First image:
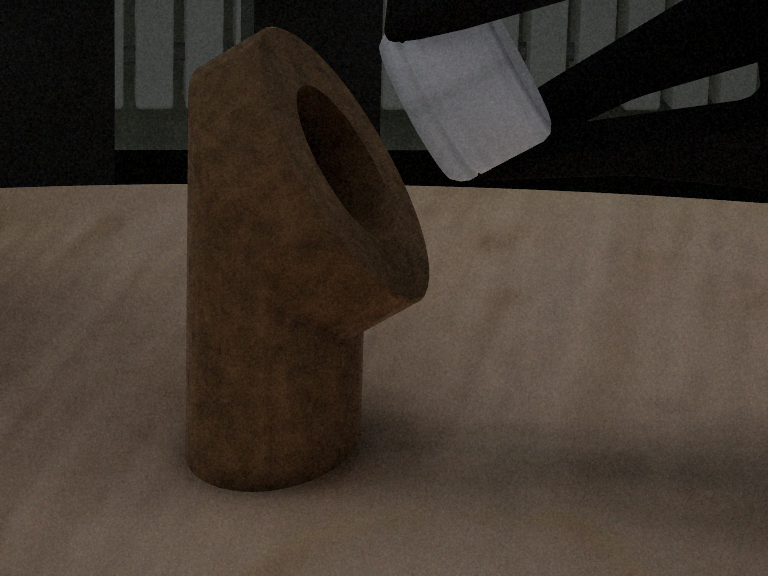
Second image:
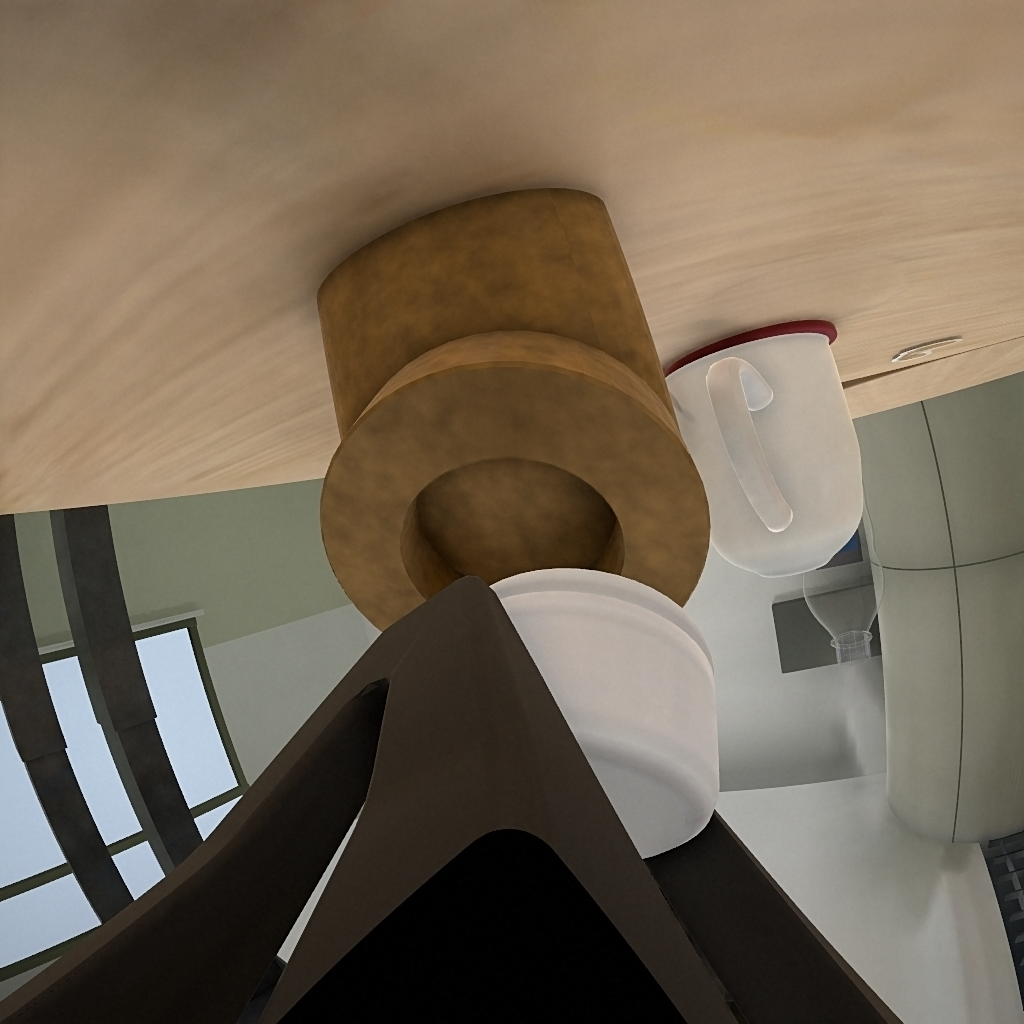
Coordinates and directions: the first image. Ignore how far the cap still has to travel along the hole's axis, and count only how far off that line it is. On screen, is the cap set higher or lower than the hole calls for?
higher
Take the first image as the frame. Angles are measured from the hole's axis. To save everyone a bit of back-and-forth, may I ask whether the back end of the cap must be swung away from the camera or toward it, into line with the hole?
Toward
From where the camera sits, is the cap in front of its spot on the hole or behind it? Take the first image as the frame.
in front
